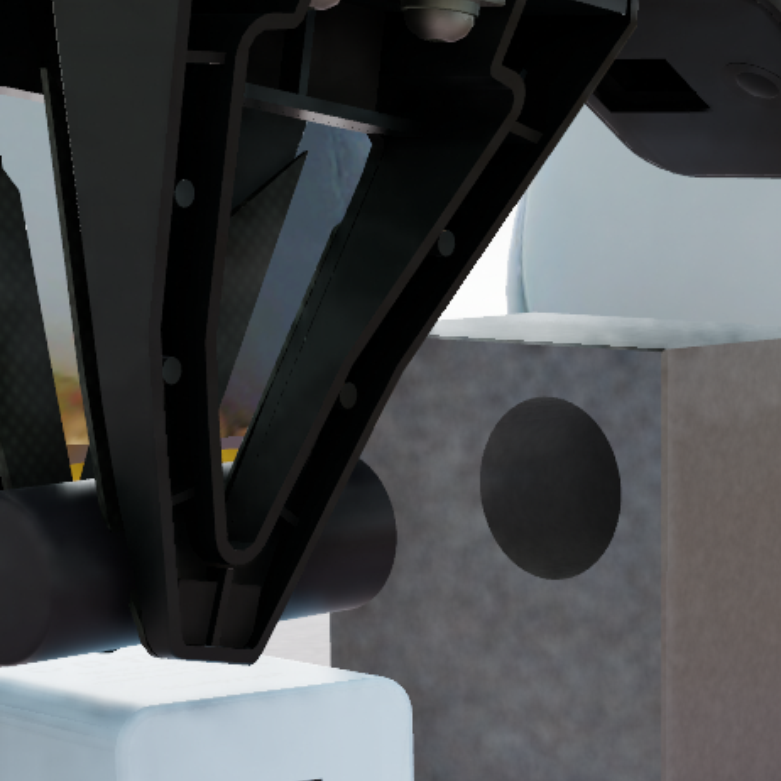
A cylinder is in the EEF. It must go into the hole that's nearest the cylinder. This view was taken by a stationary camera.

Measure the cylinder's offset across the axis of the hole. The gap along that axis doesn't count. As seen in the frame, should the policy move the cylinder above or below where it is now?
Above
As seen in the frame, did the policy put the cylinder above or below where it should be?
Below
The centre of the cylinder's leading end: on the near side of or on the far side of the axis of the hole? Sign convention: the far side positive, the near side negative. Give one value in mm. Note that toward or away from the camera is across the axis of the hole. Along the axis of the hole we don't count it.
+1.0
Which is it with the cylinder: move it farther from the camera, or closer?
Move it closer to the camera, 1.0 mm.
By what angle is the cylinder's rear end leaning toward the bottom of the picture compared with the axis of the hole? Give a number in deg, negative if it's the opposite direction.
+0.3
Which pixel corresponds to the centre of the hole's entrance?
[549, 488]
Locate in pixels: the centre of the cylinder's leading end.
[341, 529]
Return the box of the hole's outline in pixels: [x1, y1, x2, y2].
[479, 397, 621, 579]
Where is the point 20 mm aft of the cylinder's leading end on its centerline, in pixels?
[211, 548]
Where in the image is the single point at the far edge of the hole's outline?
[480, 497]
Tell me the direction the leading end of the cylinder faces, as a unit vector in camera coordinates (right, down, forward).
[0.63, -0.11, 0.77]
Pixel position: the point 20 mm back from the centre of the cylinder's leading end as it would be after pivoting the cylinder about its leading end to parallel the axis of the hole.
[213, 547]
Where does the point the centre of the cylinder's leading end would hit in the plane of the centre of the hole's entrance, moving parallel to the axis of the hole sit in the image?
[544, 501]
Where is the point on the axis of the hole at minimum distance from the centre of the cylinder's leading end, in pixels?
[346, 515]
